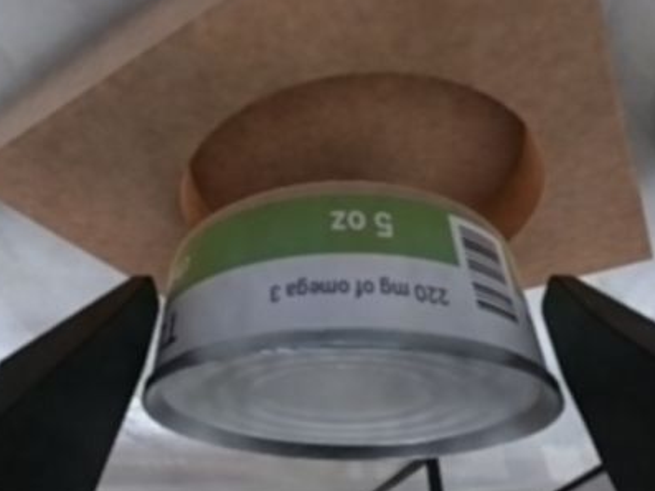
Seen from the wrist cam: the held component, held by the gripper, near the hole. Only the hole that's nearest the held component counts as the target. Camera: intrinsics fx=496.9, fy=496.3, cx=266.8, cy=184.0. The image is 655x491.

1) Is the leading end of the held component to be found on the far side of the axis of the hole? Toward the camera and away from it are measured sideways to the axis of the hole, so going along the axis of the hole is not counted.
Yes
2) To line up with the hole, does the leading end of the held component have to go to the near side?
Yes
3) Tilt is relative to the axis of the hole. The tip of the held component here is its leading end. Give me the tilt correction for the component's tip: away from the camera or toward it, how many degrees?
Away from the camera, 2°
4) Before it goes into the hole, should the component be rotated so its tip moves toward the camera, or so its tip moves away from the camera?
It should be rotated so its tip moves away from the camera.
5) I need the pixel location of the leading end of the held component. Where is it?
[335, 275]
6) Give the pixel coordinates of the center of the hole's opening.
[354, 213]
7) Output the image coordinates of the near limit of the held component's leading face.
[322, 176]
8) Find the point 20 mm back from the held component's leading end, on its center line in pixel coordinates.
[339, 352]
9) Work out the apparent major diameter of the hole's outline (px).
365 px
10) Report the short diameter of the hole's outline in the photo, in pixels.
223 px
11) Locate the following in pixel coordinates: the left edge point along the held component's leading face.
[185, 282]
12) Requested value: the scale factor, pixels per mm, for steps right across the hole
4.1
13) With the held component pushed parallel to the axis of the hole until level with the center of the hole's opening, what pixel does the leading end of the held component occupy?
[333, 249]
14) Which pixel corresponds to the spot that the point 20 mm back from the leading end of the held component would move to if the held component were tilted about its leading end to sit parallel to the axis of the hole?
[340, 351]
